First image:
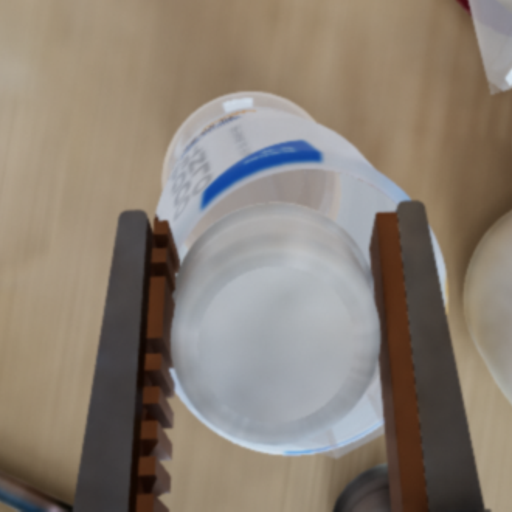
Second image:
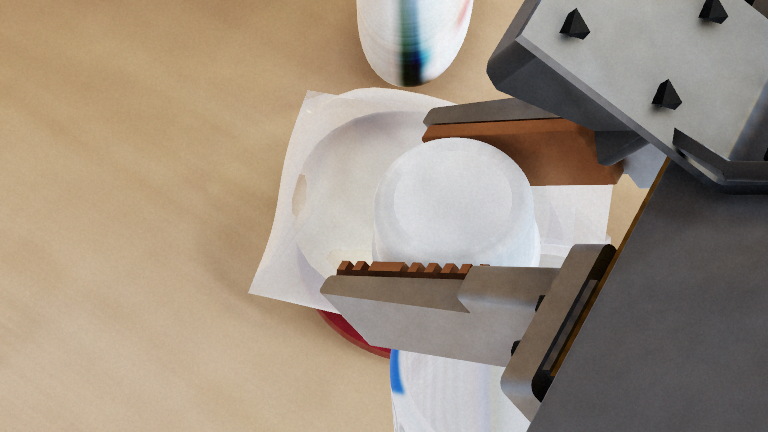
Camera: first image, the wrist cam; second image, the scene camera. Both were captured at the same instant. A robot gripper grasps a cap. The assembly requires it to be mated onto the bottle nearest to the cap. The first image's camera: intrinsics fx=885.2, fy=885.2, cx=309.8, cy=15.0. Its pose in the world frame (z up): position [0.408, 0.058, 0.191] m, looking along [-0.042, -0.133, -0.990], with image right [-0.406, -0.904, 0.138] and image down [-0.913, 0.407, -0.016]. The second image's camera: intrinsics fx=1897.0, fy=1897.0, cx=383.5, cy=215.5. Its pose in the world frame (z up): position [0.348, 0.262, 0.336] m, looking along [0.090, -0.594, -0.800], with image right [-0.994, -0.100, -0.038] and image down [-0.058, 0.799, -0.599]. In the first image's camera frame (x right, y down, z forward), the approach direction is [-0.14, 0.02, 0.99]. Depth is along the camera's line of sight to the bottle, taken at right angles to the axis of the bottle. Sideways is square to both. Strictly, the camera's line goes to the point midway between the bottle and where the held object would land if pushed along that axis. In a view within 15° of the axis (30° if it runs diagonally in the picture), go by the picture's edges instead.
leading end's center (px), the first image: (274,302)
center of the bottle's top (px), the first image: (333,379)
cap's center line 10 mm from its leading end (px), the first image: (275,325)
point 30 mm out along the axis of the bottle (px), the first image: (374,474)
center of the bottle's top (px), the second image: (547,254)
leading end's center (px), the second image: (456,250)
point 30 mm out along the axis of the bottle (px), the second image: (552,151)
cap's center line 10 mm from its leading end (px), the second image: (454,221)
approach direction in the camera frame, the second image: [0.04, 0.60, 0.80]
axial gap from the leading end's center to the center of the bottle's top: 4.2 mm
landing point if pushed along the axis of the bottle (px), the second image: (456,264)
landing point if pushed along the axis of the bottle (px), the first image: (271,294)

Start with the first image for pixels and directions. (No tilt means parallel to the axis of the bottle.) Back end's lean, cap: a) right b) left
b

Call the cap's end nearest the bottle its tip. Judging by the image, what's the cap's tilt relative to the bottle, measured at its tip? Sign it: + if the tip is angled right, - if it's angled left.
5°

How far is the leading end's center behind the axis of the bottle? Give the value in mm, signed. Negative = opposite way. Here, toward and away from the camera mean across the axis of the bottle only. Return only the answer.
-16.1

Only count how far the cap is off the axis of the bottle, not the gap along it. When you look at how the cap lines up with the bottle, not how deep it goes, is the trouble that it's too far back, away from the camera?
No

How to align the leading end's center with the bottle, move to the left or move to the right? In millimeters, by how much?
4.3 mm right

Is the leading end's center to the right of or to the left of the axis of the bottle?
left
